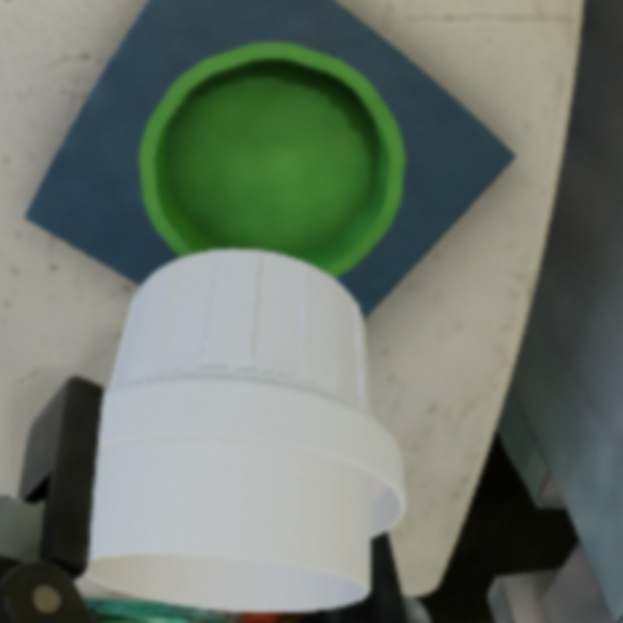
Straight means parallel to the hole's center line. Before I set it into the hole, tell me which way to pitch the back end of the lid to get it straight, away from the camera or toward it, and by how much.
Toward the camera by 21°

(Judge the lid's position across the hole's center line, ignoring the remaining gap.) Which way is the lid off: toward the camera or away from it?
Away from the camera, 32 mm.

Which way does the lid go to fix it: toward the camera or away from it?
Toward the camera, 32 mm.

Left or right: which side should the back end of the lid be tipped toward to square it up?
Right

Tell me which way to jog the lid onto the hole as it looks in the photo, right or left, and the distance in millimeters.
Right, 5 millimeters

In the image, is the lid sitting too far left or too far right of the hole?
Left

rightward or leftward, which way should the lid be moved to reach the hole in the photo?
rightward
